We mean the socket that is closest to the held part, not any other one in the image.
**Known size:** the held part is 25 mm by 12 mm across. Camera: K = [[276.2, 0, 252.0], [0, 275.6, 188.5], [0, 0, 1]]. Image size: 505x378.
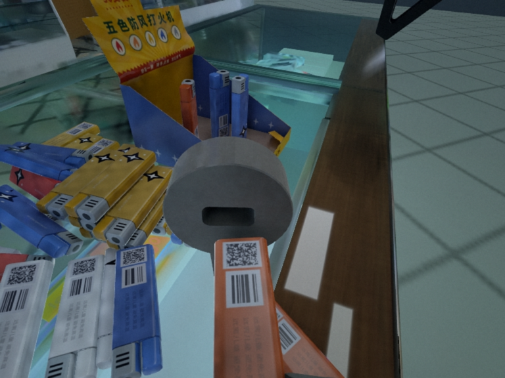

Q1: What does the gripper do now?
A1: Swing the held part's tail end 3° to the left and 7° toward the viewer, pivoting on its leading end. Twist it 2° clockwise, as seen from its tail end. Shift the held part 6.1 mm to the left and 8.5 mm toward the viewer. Then slide it straight in.
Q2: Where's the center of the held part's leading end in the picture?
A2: x=240, y=244
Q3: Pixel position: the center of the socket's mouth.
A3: x=228, y=216
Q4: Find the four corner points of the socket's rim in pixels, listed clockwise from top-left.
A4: x=201, y=206, x=256, y=207, x=254, y=226, x=202, y=225
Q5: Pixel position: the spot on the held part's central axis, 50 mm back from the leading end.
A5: x=248, y=362
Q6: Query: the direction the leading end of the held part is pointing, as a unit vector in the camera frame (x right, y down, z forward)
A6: [-0.08, -0.73, 0.68]
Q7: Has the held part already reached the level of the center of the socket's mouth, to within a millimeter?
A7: No
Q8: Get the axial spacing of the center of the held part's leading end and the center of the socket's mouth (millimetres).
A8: 10.2 mm
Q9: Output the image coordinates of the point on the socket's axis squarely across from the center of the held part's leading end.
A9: x=228, y=232
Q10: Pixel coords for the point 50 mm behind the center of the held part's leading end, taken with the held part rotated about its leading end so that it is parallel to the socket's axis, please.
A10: x=241, y=358
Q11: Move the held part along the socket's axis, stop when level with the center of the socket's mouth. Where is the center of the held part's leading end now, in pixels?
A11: x=240, y=228
